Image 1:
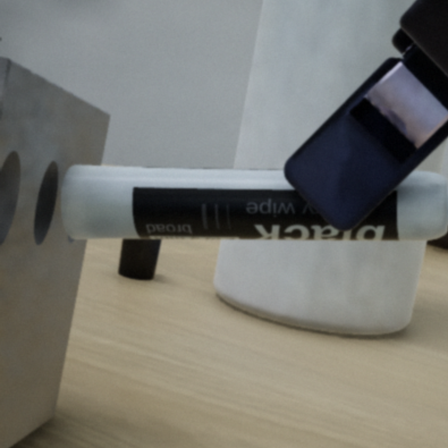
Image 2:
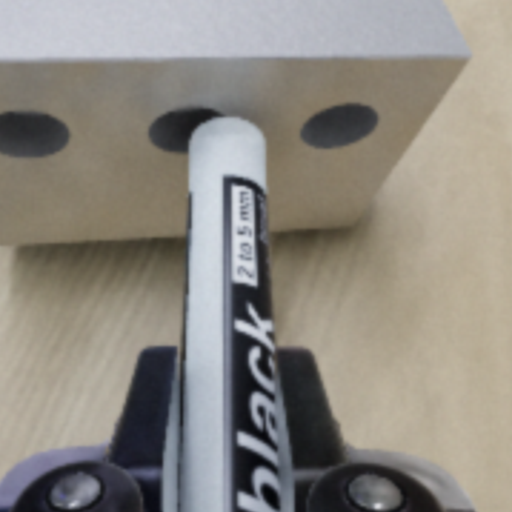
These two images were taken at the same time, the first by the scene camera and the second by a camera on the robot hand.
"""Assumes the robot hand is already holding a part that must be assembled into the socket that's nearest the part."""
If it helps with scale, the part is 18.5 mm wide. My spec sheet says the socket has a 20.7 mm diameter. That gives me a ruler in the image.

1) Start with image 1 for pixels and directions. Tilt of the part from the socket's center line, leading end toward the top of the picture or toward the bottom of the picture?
down
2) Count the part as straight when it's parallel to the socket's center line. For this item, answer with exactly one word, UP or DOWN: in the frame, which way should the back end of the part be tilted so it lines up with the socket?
DOWN
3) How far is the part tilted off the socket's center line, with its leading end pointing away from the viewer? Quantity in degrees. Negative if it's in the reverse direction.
+9.6
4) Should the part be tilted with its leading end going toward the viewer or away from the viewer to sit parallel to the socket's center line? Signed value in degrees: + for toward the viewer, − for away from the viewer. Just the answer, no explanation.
+9.6
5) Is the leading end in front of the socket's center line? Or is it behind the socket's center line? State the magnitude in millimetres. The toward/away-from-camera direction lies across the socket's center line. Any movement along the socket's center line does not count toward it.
behind, 9 mm
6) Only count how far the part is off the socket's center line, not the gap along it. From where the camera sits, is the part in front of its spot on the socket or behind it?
behind
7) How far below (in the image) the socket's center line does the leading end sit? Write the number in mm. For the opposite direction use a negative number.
-1
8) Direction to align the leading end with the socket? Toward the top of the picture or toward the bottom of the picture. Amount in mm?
down, 1 mm
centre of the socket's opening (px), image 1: (46, 203)
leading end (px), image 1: (73, 202)
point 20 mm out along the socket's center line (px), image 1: (128, 218)
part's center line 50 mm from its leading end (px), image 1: (271, 204)
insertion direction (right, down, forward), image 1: [-0.98, -0.19, -0.04]
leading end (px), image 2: (227, 142)
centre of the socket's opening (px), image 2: (189, 131)
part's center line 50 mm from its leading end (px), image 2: (228, 343)
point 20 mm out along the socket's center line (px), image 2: (197, 203)
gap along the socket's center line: 5 mm
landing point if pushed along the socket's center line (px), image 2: (224, 127)
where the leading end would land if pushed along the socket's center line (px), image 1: (55, 198)
